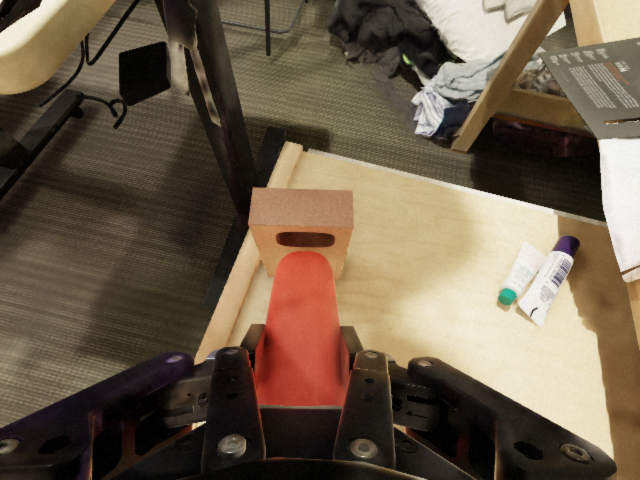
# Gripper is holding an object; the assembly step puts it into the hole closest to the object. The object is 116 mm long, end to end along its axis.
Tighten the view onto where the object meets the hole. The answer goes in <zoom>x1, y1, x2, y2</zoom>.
<zoom>140, 180, 430, 470</zoom>
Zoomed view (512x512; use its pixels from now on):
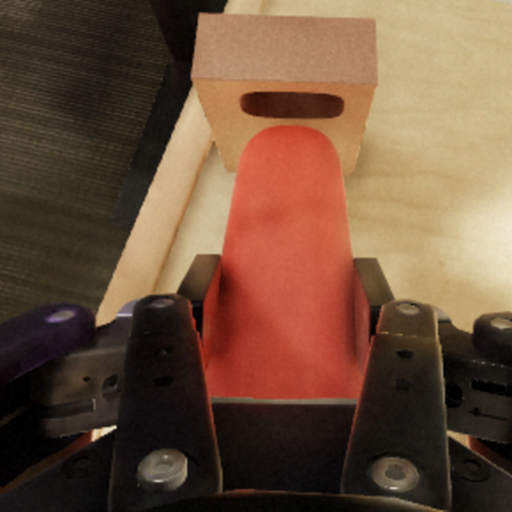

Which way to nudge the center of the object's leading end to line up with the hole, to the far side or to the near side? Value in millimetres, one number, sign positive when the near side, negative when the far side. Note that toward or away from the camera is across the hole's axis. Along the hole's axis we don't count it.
10

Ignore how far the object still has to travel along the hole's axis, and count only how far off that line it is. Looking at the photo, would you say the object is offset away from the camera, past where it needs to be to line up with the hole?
Yes

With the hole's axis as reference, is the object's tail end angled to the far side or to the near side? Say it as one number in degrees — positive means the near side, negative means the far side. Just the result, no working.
13

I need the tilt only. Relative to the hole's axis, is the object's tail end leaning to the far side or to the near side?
Near side
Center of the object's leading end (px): (291, 134)
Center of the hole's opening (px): (292, 106)
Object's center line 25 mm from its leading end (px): (289, 197)
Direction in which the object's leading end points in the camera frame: [0.00, -0.79, 0.61]
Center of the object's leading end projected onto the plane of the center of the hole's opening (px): (291, 117)
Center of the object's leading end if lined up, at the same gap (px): (291, 123)
